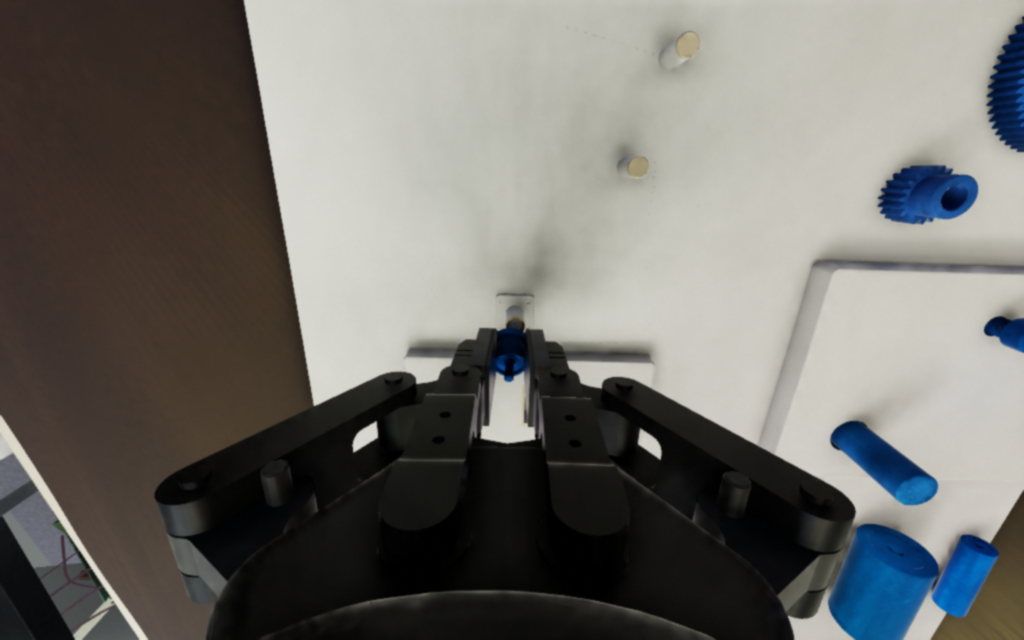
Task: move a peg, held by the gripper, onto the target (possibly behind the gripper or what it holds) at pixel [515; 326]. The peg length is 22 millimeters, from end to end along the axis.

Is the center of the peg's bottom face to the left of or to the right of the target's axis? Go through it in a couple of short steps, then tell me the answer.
Leading end at (511, 339), target at (515, 326)
Gap along the axis ≈ 3.3 mm
Pushed straight on, it lands at (511, 336)
Its miss has a component of 4.1 px left
Scale that way ≈ 2.36 px/mm
Offset = 4.1 / 2.36 = 1.7 mm
=> left
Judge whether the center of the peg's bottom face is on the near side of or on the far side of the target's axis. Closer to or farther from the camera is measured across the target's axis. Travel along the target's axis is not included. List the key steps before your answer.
Leading end at (511, 339), target at (515, 326)
Gap along the axis ≈ 3.3 mm
Pushed straight on, it lands at (511, 336)
Its miss has a component of 9.6 px to the far side
Scale that way ≈ 2.18 px/mm
Offset = 9.6 / 2.18 = 4.4 mm
=> far side
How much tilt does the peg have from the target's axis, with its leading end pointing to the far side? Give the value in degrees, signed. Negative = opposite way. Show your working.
Leading end at (511, 339)
20 mm back along its center line: (509, 375)
If it were straight, that would be at (510, 360)
The difference has a component of 16.2 px to the far side
At about 2.37 px/mm, that's 16.2 / 2.37 = 6.8 mm
Its back end leans asin(6.8 / 20) = 20° that way, so its leading end points to the near side
=> -20
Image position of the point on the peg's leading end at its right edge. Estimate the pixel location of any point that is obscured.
(527, 339)
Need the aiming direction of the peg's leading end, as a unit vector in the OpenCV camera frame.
[0.03, -0.66, 0.75]
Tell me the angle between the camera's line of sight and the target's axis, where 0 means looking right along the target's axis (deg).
22
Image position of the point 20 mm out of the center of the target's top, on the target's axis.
(515, 346)
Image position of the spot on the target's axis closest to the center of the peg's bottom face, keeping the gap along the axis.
(515, 329)
